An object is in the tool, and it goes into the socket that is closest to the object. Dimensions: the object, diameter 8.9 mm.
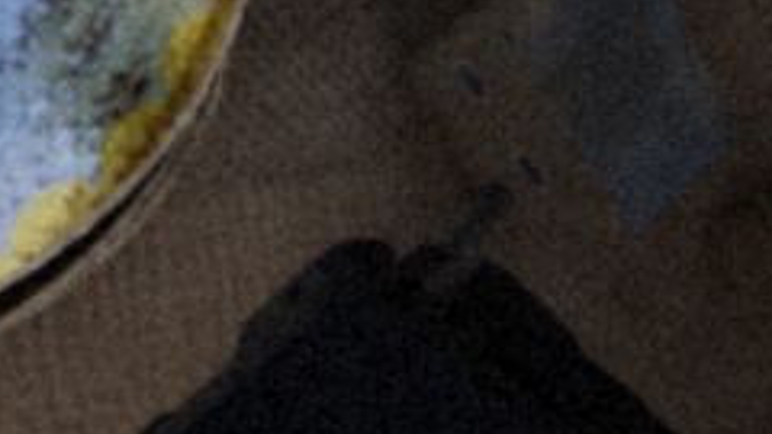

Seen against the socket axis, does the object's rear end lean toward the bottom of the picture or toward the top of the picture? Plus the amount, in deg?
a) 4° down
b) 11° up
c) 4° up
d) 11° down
a
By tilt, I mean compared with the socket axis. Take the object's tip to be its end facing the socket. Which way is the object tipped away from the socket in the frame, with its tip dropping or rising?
rising
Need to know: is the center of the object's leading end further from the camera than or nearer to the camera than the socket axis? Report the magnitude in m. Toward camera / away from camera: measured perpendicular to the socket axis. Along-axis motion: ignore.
Can't tell exactly from this view: probably between 0.0070 m nearer and 0.0040 m further. I'd look again from closer, or from another side.
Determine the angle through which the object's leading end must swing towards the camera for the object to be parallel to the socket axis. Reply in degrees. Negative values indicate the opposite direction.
9
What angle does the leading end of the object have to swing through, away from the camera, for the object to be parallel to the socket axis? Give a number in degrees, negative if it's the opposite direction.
-9
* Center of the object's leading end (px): (504, 191)
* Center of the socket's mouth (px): (530, 171)
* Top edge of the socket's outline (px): (516, 155)
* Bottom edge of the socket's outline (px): (543, 187)
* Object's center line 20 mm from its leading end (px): (458, 238)
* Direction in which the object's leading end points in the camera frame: [0.64, -0.67, 0.39]
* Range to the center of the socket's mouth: 19.8 cm
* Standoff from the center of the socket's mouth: 0.0089 m
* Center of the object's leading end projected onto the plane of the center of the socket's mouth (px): (526, 171)
